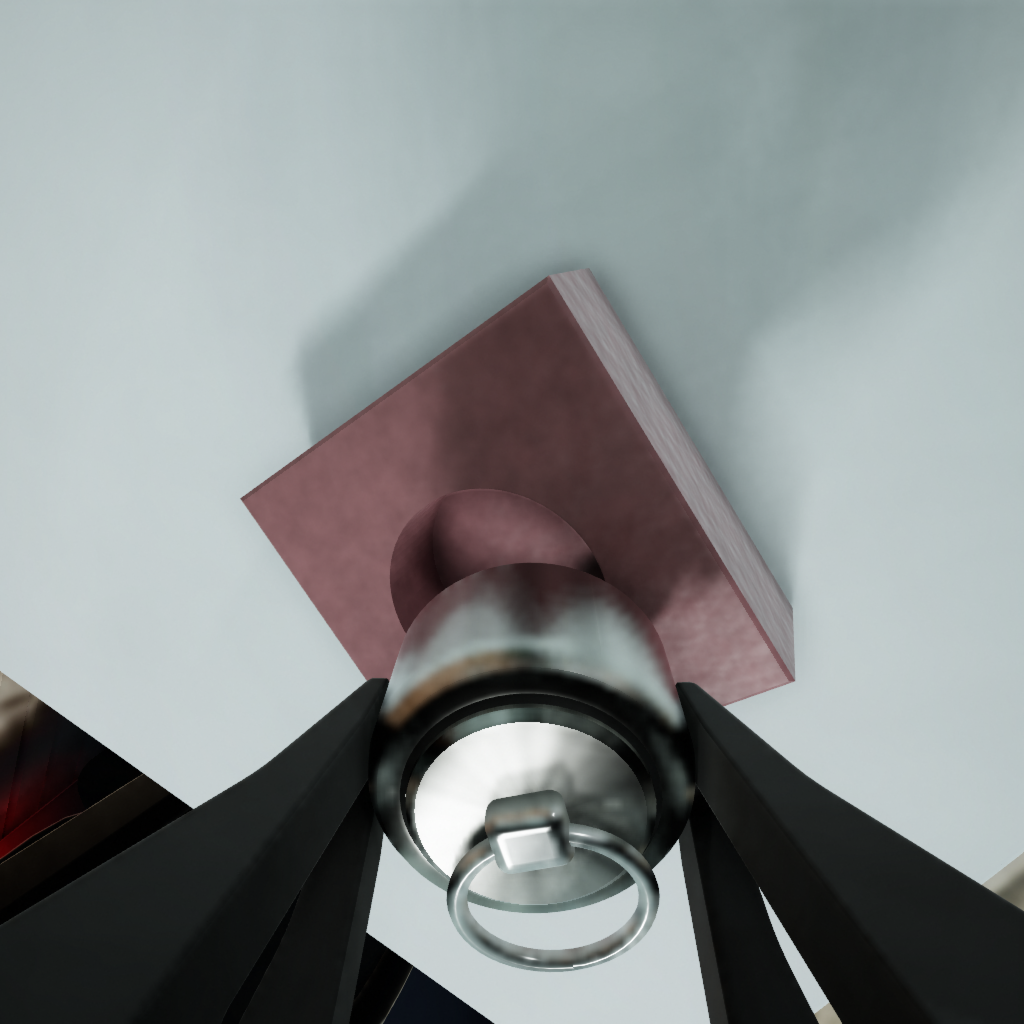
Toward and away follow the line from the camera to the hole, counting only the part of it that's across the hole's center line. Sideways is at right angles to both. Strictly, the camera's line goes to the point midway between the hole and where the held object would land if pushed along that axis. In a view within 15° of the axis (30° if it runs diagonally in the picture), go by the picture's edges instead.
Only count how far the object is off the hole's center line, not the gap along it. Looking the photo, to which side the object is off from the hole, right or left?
Right

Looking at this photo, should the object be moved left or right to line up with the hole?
It should be moved left.

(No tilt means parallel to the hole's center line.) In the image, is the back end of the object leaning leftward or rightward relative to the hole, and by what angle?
Rightward, 15°
